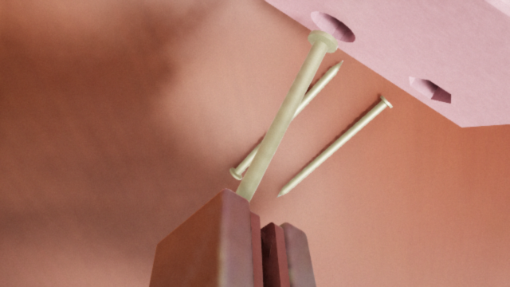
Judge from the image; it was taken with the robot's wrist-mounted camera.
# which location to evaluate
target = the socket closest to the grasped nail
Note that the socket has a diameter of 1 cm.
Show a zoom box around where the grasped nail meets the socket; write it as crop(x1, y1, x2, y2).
crop(180, 0, 430, 250)
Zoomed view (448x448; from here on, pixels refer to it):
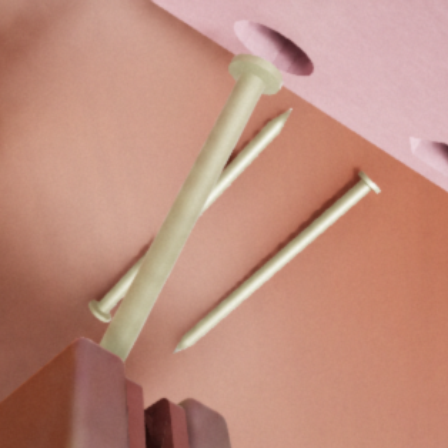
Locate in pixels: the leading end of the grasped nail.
(257, 71)
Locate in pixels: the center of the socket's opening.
(273, 49)
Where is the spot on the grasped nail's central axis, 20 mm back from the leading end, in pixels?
(173, 233)
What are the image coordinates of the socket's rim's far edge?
(265, 61)
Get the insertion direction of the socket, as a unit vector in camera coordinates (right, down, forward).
[0.53, -0.85, 0.02]
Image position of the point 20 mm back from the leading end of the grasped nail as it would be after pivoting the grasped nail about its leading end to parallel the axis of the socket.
(157, 230)
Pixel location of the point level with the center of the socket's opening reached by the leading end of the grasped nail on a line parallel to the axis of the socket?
(275, 42)
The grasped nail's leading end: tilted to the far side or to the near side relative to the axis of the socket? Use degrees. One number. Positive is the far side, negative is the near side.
10
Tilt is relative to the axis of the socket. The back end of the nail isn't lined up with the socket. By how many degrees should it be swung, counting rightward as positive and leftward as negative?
-4°
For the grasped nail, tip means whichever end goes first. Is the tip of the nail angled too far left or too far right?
Too far left
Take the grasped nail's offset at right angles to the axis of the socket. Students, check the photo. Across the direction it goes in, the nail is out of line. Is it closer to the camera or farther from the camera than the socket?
Closer
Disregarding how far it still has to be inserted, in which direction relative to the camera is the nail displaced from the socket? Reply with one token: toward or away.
toward
